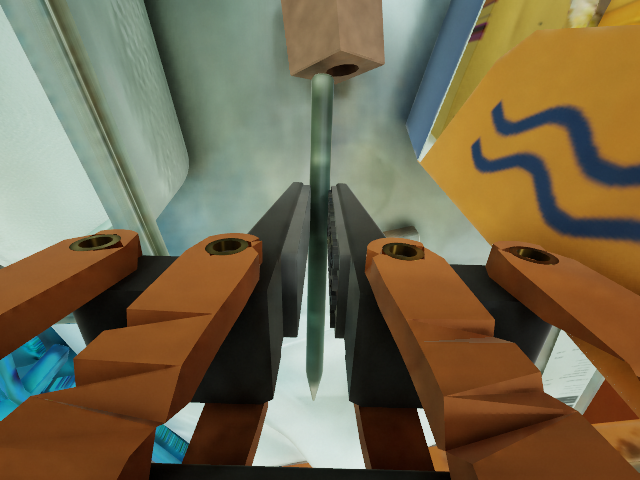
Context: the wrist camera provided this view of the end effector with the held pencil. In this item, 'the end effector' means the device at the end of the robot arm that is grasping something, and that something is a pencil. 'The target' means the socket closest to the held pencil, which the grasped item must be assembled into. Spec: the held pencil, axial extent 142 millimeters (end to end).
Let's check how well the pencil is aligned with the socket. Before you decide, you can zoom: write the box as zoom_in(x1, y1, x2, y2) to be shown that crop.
zoom_in(220, 30, 380, 190)
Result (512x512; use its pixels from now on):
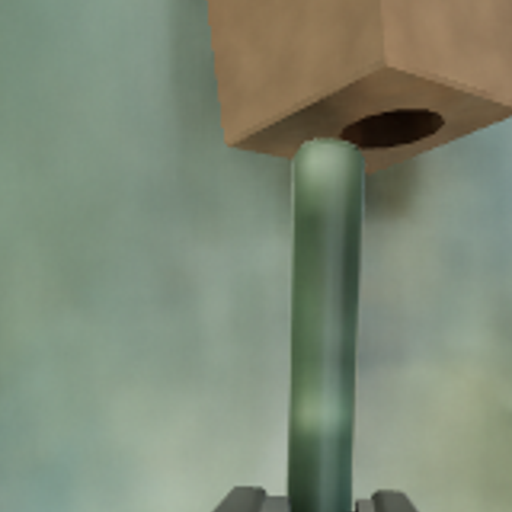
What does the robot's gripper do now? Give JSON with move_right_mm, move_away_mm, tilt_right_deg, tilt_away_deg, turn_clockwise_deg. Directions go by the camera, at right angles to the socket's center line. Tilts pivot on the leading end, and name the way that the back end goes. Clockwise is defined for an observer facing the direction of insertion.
{"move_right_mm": 7.5, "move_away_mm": 9.3, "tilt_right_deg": 8, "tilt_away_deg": 2, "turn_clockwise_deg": 0}
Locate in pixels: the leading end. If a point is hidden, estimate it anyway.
[329, 149]
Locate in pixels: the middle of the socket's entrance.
[391, 130]
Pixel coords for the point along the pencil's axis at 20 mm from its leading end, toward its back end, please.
[323, 334]
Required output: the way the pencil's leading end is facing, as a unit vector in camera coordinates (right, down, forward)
[0.03, -0.97, -0.23]
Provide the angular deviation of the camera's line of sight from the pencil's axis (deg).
72
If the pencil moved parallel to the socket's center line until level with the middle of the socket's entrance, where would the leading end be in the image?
[325, 112]
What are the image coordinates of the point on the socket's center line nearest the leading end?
[394, 164]
